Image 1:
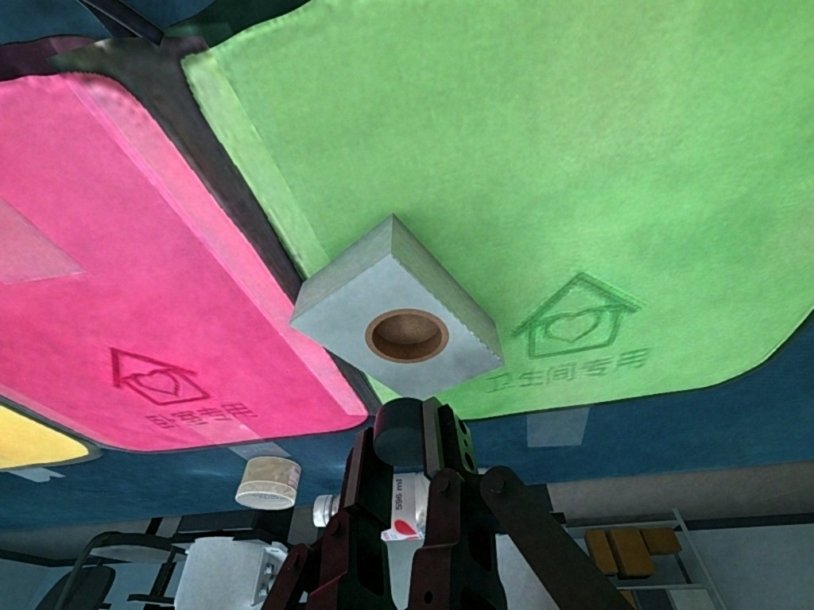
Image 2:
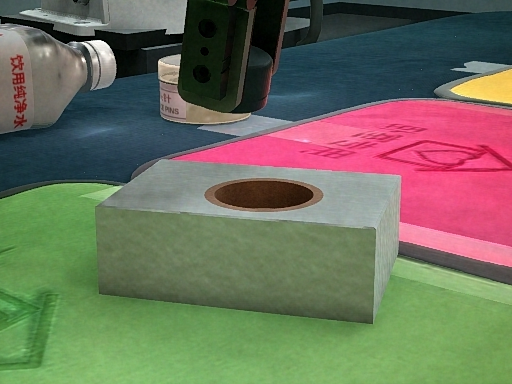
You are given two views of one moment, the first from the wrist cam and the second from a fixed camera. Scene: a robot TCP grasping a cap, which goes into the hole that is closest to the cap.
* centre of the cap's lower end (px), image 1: (406, 417)
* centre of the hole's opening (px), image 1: (407, 338)
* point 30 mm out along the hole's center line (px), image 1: (407, 391)
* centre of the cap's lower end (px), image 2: (226, 98)
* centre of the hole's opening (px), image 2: (263, 194)
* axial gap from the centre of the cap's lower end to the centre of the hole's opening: 30.3 mm
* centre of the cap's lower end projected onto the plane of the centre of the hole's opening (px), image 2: (227, 179)
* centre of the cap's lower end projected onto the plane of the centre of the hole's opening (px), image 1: (406, 366)
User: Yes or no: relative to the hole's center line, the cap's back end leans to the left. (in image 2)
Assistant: no
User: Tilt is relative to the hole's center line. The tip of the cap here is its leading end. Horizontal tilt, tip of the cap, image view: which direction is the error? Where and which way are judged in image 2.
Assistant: Left
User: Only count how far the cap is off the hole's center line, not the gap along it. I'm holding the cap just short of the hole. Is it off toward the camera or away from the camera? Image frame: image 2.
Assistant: It's off away from the camera.
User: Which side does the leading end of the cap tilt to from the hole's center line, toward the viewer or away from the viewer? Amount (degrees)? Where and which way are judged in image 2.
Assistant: away, 11°
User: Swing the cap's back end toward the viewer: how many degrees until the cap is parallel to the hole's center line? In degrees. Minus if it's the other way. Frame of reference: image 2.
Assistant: -11
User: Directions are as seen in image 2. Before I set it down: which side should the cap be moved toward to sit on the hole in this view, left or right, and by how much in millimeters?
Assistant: Right, 13.3 millimeters
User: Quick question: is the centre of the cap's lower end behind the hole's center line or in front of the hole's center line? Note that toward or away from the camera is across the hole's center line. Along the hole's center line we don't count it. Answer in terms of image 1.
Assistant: behind
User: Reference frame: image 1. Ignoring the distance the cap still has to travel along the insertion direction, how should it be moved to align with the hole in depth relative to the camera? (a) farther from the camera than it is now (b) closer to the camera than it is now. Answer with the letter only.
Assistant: b
